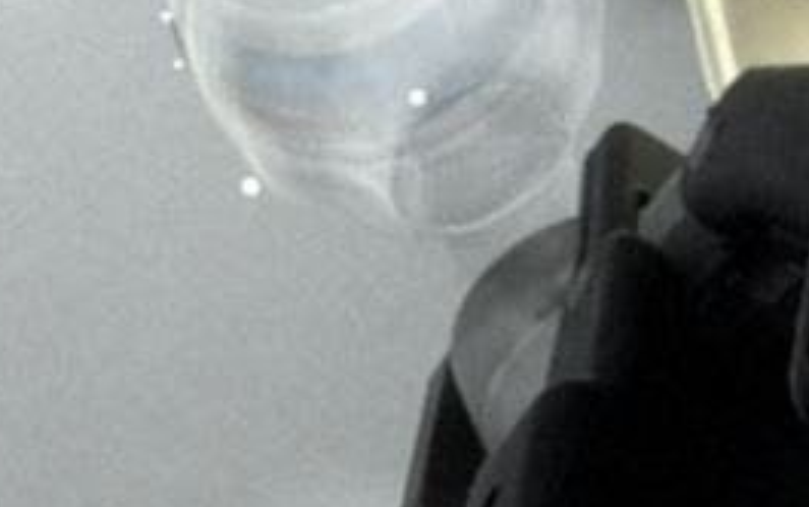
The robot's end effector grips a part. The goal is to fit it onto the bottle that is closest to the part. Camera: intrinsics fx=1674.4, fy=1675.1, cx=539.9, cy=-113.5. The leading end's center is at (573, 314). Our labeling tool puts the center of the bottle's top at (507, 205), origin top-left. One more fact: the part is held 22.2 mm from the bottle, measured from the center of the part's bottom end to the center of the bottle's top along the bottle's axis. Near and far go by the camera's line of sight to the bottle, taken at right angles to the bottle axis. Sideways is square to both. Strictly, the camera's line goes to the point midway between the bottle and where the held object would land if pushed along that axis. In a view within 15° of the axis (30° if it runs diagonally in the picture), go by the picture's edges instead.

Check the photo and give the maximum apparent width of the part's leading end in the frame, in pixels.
266
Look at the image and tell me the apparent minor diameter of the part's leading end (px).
184
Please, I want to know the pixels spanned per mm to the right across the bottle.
8.2
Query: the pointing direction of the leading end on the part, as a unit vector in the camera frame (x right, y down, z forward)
[-0.33, -0.46, 0.82]
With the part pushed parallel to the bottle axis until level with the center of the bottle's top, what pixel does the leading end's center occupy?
(508, 204)
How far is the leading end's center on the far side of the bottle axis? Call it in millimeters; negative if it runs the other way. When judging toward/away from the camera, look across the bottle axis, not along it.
0.0
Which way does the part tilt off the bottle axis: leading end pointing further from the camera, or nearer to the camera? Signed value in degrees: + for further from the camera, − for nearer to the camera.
-3
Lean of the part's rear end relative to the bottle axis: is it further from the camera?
Yes
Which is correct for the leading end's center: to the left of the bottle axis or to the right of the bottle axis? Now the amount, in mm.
0.2 mm right
